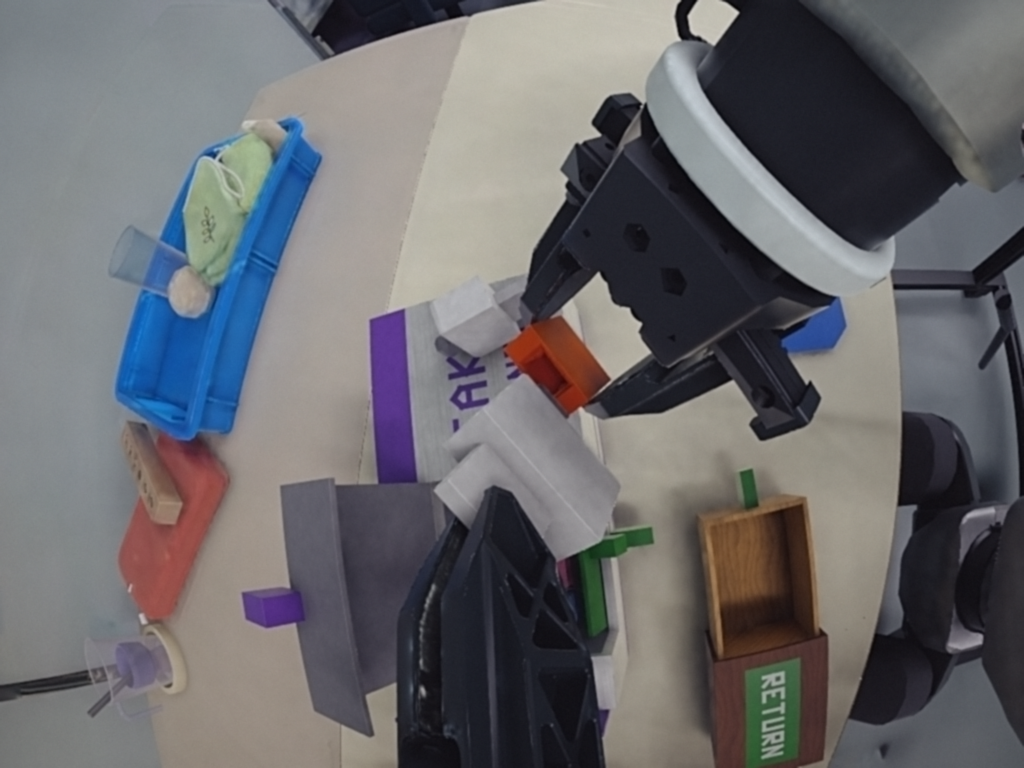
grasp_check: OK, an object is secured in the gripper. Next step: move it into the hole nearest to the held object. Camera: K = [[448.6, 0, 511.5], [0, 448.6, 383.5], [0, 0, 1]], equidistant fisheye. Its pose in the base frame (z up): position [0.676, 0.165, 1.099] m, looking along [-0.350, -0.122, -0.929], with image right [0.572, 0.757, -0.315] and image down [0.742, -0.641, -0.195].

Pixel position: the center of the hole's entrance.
(545, 373)

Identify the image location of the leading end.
(549, 402)

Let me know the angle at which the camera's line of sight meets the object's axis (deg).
30°

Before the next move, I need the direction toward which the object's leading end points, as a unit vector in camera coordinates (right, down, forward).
[0.39, -0.36, 0.85]

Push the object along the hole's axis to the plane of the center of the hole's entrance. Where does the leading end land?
(558, 395)

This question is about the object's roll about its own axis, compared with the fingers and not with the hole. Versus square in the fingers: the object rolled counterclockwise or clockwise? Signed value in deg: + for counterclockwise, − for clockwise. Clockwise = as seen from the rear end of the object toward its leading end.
0

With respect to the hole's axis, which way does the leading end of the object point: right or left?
Left

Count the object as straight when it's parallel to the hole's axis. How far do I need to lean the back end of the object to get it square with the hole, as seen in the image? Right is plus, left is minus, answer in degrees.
-5°

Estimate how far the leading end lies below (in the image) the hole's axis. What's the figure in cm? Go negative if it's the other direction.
0.69

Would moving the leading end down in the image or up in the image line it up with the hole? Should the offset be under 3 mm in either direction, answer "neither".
Up

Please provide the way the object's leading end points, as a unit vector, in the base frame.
[-0.34, 0.42, -0.84]

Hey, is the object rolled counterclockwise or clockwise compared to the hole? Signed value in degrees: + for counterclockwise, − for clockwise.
0

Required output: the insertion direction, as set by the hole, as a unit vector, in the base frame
[-0.23, 0.43, -0.87]

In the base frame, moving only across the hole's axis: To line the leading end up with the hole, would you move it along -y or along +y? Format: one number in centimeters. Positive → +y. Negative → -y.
0.12

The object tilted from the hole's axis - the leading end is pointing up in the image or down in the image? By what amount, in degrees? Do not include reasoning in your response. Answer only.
Up, 4°

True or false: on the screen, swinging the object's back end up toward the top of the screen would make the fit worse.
False
